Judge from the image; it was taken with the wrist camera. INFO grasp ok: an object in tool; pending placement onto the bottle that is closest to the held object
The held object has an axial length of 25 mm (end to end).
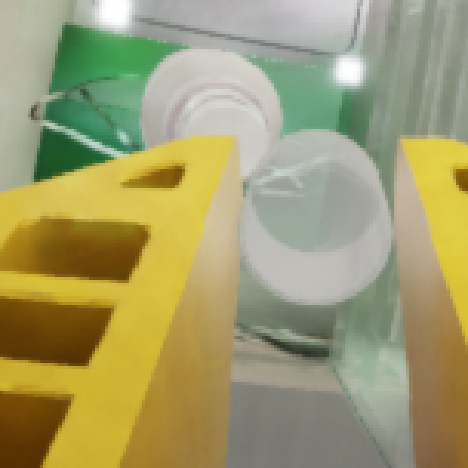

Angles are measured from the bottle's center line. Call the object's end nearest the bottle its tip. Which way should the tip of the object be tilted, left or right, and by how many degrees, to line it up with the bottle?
Left, 9 degrees

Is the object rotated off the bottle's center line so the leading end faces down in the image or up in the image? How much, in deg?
2° up

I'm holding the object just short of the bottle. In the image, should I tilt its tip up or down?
Down

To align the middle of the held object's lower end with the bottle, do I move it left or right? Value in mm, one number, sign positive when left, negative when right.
10

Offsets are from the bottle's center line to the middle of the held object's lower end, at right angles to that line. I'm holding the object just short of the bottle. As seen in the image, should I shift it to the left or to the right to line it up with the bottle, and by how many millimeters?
To the left, 10 mm

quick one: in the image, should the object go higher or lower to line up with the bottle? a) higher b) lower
a
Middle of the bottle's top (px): (227, 143)
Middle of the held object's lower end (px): (316, 192)
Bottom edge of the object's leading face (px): (316, 253)
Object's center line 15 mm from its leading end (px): (315, 216)

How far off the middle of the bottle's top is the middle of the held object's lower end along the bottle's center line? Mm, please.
Can't tell exactly when looking along the axis: probably 13 to 29 mm. A side view would help.
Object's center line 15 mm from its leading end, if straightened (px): (336, 211)
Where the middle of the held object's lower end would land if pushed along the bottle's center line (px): (290, 167)
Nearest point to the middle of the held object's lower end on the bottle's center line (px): (240, 163)
